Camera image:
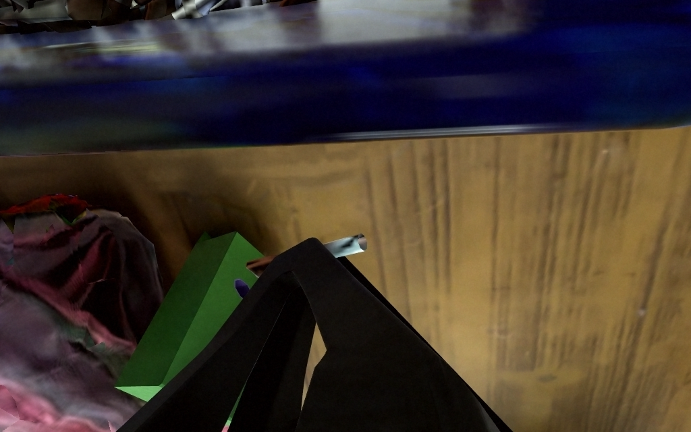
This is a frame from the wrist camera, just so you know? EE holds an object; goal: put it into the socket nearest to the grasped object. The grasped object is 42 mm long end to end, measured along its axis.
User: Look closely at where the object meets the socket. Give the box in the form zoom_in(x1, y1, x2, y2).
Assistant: zoom_in(210, 240, 310, 340)
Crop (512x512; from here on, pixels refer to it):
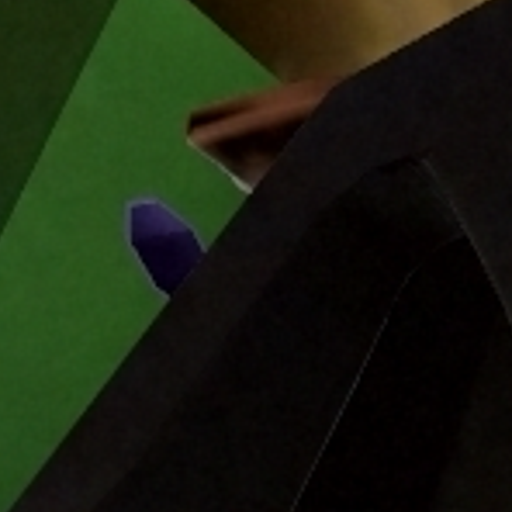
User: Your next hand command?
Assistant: Shift the object 0.005 m down in the image and 0.003 m away from the camera. Then push it straight in.
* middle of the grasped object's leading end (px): [207, 160]
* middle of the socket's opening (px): [173, 257]
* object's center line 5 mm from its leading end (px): [265, 145]
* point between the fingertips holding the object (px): [497, 73]
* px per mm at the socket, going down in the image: 15.7
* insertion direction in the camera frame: [-0.82, 0.24, 0.52]
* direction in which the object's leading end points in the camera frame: [-0.83, 0.25, 0.50]
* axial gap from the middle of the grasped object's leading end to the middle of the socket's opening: 0.008 m
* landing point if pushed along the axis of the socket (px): [122, 180]
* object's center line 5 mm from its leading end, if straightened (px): [265, 147]
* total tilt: 1°
